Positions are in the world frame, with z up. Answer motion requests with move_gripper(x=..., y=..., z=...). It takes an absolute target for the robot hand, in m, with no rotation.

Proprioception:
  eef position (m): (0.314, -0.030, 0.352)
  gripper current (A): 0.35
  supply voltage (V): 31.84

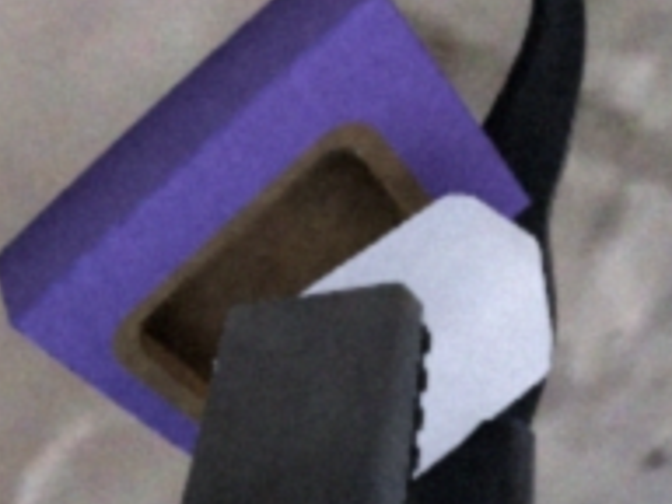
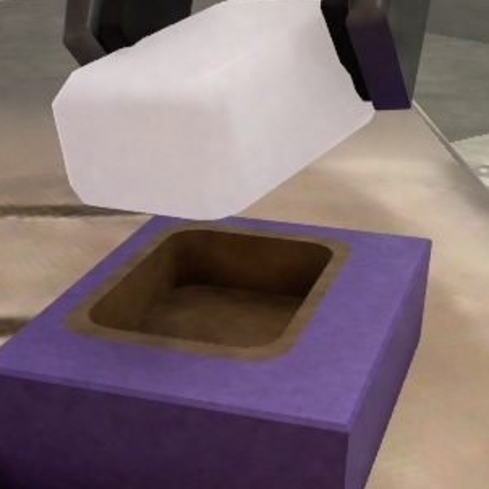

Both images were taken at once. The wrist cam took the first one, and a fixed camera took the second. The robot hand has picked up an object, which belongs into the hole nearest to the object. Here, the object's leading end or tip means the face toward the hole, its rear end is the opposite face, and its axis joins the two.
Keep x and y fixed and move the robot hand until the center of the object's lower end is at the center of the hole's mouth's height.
move_gripper(x=0.314, y=-0.030, z=0.333)
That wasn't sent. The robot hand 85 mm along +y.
move_gripper(x=0.314, y=0.055, z=0.352)
